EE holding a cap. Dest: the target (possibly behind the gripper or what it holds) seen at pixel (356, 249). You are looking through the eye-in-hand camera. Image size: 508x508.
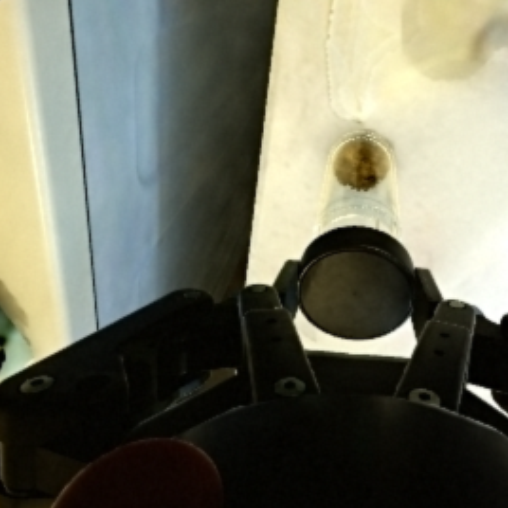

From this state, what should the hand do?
Tilt the cap's rear end 3.1° to the far side, pivoting on its leading end. Shift the cap 11.4 mm to the far side. Then push it straight on.
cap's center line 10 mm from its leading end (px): [355, 289]
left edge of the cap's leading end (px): [299, 269]
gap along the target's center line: 31.7 mm
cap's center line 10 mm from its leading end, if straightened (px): [355, 290]
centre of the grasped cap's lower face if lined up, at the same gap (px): [352, 293]
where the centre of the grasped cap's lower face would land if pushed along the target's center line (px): [360, 231]
